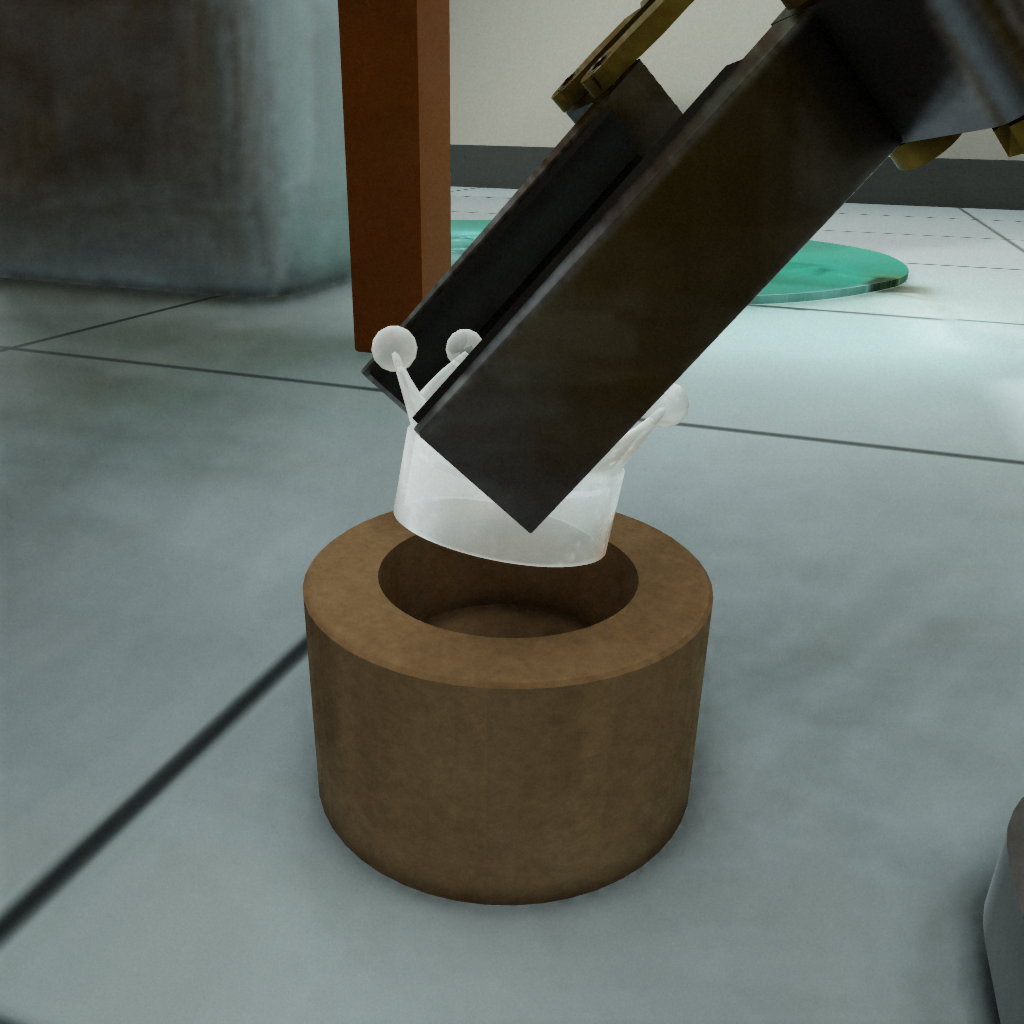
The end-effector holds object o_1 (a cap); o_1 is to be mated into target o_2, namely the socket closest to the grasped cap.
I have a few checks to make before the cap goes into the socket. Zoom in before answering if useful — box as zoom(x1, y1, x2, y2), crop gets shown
zoom(320, 300, 760, 740)
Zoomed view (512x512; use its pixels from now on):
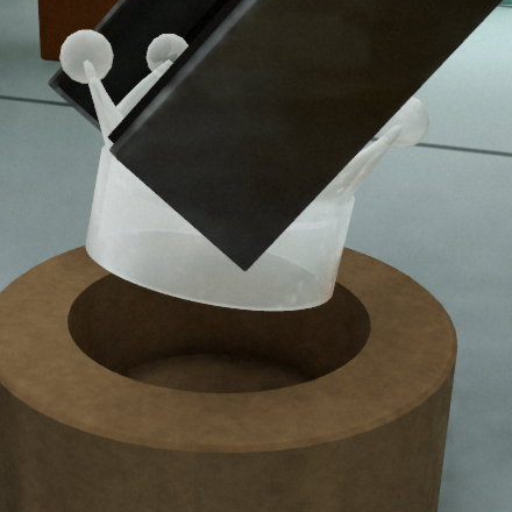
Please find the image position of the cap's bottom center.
(209, 266)
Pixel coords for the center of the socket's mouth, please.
(219, 314)
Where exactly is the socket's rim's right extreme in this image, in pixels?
(369, 317)
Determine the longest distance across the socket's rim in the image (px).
303 px
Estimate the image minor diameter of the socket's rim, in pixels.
138 px
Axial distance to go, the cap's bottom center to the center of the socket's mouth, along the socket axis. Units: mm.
5.0 mm
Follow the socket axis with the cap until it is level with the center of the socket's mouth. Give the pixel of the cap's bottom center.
(209, 296)
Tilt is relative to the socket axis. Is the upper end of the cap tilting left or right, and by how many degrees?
Right, 10 degrees
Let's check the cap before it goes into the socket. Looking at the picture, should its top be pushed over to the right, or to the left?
Left
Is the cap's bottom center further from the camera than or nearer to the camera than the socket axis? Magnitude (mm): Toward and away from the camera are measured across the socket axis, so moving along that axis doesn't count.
Further, 6.3 mm
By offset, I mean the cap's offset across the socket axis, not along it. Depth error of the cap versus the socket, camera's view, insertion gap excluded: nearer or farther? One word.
farther
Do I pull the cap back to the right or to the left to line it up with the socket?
right
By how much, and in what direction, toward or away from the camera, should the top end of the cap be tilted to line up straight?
8° toward the camera
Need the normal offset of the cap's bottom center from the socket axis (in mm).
6.5 mm
